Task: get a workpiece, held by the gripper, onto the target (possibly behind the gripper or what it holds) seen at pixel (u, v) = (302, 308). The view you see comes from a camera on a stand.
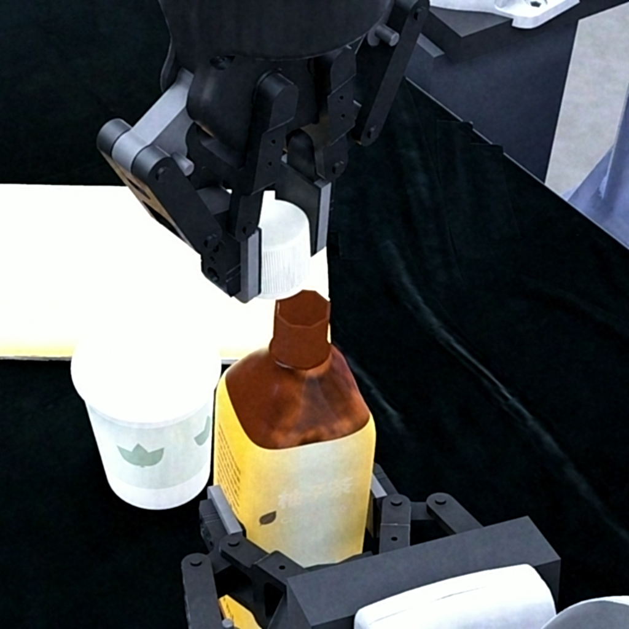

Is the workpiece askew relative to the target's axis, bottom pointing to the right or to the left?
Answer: right

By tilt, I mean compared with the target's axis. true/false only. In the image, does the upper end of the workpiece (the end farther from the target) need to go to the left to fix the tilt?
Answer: false

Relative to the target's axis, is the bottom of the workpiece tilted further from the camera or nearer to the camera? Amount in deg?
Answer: nearer, 0.2°
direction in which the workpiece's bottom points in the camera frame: [0.03, 0.72, 0.70]
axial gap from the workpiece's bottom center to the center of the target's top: 20 mm

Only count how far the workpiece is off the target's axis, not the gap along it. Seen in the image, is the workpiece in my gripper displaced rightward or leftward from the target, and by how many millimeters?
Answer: Leftward, 12 mm

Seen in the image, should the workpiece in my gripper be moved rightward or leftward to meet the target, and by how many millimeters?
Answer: Rightward, 12 mm
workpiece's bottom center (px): [272, 273]
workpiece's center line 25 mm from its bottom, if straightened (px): [275, 224]
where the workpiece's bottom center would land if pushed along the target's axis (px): [270, 311]

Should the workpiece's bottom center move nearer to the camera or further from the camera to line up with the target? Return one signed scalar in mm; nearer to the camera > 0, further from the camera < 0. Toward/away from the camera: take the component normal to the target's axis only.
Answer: -3

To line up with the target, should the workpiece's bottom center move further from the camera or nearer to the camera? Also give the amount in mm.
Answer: further, 3 mm
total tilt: 4.8°
